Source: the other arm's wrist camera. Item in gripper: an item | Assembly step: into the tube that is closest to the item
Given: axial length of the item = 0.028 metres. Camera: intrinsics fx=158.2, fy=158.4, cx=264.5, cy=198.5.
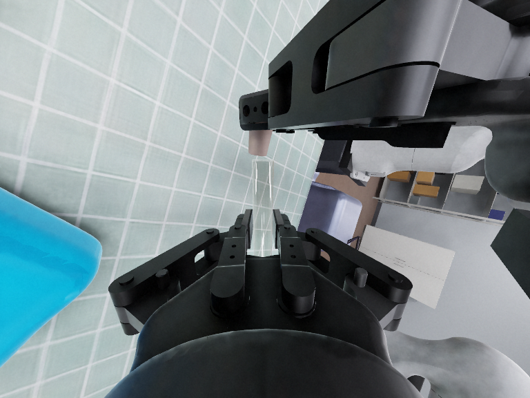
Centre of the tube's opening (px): (263, 159)
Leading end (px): (257, 154)
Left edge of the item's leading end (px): (248, 152)
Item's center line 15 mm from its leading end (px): (260, 135)
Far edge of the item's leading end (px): (257, 153)
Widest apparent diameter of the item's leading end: 19 px
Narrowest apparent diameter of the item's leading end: 3 px
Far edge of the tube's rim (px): (262, 159)
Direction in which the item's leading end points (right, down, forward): [-0.16, 0.90, 0.41]
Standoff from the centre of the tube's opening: 4.5 mm
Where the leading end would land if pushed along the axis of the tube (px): (257, 159)
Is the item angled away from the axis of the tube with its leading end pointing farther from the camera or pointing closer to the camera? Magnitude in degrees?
Farther, 8 degrees
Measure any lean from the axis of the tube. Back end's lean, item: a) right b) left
a
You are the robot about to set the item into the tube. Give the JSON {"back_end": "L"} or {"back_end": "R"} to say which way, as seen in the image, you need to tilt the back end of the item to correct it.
{"back_end": "L"}
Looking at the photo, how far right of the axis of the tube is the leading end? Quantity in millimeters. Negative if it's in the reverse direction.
-4.7
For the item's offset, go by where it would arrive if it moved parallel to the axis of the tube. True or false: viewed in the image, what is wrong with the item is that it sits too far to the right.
False
